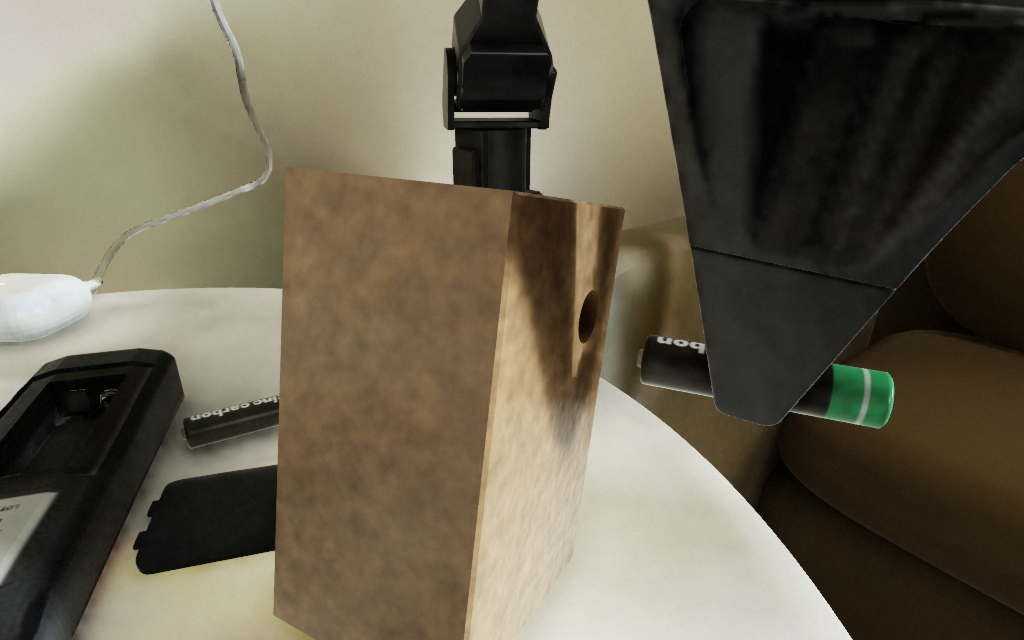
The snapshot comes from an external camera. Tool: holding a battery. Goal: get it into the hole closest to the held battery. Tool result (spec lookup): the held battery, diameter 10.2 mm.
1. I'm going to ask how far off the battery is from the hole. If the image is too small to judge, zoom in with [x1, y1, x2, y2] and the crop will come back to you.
[540, 250, 750, 460]
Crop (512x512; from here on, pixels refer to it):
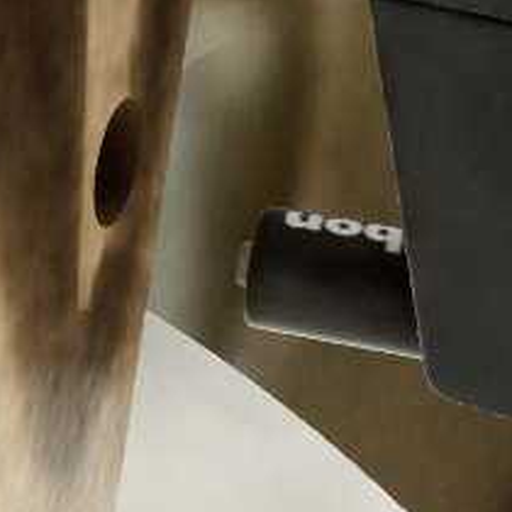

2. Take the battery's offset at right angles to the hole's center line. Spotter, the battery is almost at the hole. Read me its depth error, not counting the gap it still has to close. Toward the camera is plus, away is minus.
-6 mm

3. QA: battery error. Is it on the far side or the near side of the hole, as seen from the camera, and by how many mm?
Far side, 6 mm

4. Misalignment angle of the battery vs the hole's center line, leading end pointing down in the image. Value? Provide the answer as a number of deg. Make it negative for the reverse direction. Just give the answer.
3

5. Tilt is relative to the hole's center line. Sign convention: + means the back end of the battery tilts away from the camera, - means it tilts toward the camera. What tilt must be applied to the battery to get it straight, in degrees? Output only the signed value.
-6

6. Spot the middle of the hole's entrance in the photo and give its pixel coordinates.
(118, 163)

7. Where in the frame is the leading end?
(240, 262)

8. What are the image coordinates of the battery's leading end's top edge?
(250, 204)

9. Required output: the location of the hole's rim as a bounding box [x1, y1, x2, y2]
[93, 97, 140, 228]

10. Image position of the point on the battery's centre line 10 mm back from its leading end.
(363, 283)

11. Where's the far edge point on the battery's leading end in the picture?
(246, 262)

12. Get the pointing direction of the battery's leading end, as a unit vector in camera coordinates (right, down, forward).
[-0.93, -0.15, 0.33]

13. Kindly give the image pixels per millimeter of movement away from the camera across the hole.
3.6

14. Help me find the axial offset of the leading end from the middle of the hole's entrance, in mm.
11 mm

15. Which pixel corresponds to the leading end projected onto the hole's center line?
(241, 187)

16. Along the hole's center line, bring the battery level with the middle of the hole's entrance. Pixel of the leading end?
(122, 236)
